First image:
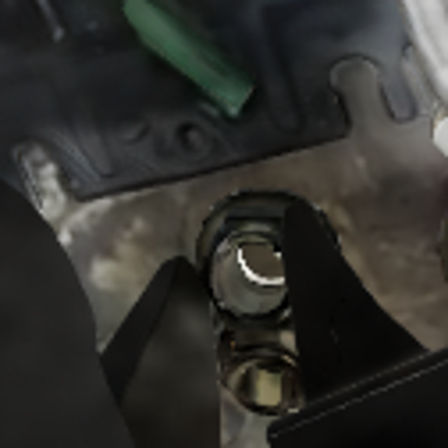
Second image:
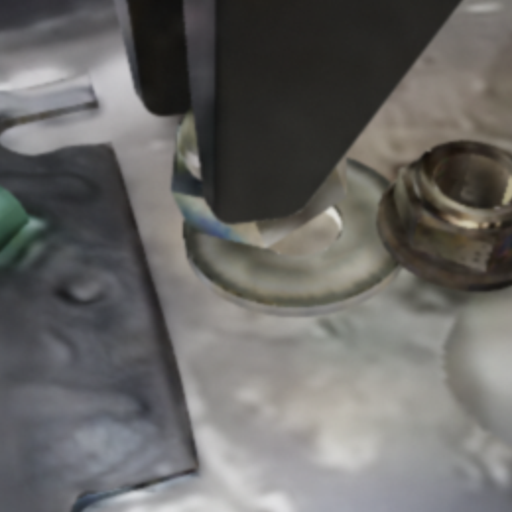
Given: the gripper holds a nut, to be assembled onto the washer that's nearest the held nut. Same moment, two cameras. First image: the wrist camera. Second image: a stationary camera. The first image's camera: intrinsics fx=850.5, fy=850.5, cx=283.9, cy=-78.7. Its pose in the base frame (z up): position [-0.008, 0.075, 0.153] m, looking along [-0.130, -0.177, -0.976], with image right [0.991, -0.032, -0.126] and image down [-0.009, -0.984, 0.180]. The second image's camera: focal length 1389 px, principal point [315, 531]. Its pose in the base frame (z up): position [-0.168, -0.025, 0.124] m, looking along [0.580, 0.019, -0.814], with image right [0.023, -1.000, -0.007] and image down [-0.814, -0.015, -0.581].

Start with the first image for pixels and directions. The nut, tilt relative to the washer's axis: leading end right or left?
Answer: Right

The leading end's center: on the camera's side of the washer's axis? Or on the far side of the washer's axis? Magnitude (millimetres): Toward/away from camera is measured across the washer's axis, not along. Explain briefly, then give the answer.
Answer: The first image: leading end at [264, 262], washer at [267, 259]
The second image: leading end at [268, 181], washer at [297, 223]
Let g be the gap along the axis, d the offset away from the first image's camera, and s the offset to the right in the first image
s ≈ -0.5 mm
In the first image it looks 0.6 mm out along the axis: 0.55 g + 0.84 d = 0.6
In the second image it looks 5.1 mm out along the axis: 0.74 g - 0.2 d + 0.64 s = 5.1
Solving: g = 6.4 mm, d = -3.5 mm
Answer: Camera's side, 3.5 mm

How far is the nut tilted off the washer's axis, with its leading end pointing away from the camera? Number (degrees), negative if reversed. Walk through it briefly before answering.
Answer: Leading end at [264, 262]
10 mm back along its center line: [254, 279]
If it were straight, that would be at [256, 294]
The difference has a component of 12.7 px towards the camera
At about 5.07 px/mm, that's 12.7 / 5.07 = 2.5 mm
Its tail end leans asin(2.5 / 10) = 14° that way, so its leading end points away from the camera
Answer: 14
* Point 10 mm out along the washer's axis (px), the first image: [260, 290]
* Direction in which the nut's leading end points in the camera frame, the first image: [0.16, 0.09, 0.98]
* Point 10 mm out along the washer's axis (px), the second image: [295, 160]
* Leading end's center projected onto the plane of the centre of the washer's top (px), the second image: [270, 220]
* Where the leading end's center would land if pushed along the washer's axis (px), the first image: [269, 243]

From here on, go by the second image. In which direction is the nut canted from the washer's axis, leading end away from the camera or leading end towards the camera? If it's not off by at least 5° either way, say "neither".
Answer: neither
